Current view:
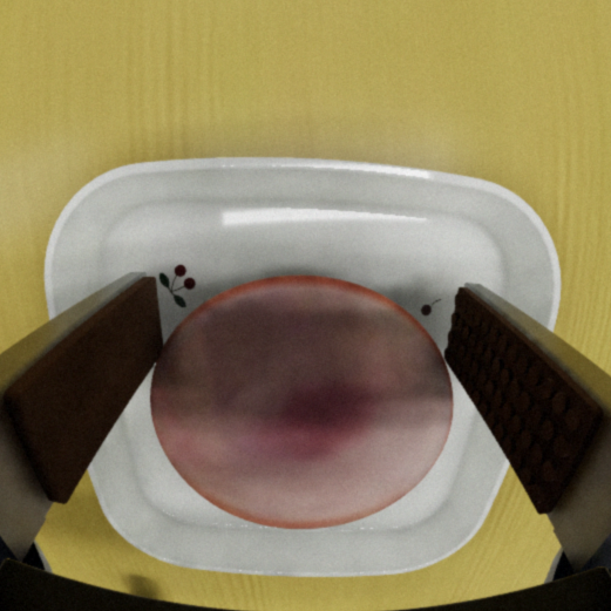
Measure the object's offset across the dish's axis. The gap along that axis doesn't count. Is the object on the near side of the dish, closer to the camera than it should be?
Yes
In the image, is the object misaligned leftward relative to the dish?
No
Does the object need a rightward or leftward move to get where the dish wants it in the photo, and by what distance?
Leftward, 0.7 mm
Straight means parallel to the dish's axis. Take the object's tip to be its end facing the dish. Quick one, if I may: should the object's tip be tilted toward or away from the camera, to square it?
Away
